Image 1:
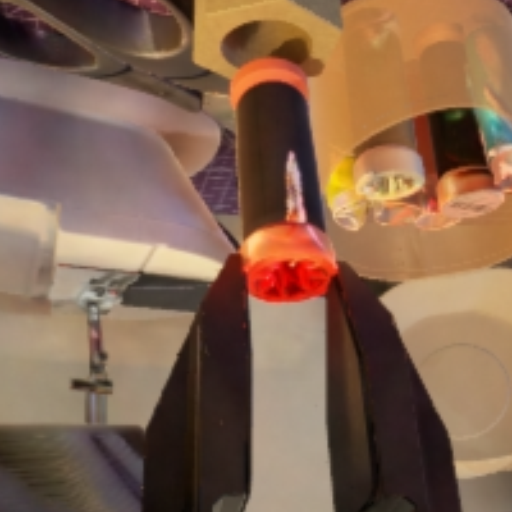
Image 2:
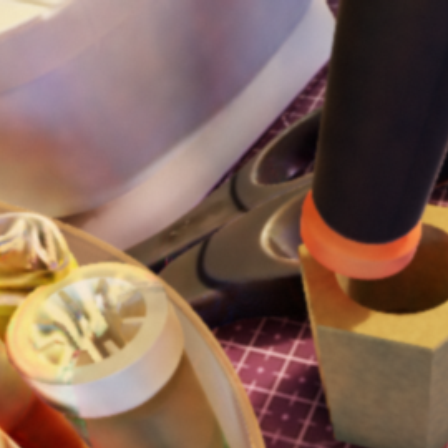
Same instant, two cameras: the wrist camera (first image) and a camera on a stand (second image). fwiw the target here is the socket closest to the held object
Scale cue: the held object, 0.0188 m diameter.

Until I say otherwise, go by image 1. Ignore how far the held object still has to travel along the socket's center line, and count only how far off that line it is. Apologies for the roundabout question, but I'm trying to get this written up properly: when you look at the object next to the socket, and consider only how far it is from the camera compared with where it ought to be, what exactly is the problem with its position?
It's too far from the camera
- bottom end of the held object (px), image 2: (358, 235)
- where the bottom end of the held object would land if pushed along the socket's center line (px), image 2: (360, 266)
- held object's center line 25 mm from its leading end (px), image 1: (277, 164)
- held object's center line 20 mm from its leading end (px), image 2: (386, 125)
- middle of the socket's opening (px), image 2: (401, 264)
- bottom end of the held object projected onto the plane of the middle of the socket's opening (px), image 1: (268, 63)
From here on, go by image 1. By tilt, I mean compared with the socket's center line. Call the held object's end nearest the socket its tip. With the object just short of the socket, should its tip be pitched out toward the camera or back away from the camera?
Out toward the camera
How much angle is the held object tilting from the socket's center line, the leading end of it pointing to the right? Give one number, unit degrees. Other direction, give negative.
-2
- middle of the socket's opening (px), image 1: (266, 47)
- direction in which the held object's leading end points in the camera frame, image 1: [-0.11, -0.69, 0.72]
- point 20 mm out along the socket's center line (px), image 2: (401, 160)
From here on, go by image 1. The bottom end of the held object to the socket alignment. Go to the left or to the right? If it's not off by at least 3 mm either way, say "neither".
neither
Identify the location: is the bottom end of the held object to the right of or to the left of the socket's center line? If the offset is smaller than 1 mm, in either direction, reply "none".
none
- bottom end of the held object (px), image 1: (269, 86)
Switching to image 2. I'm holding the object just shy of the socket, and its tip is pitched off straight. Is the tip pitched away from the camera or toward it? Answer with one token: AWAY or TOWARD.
AWAY
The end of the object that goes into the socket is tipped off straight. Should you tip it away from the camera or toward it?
toward
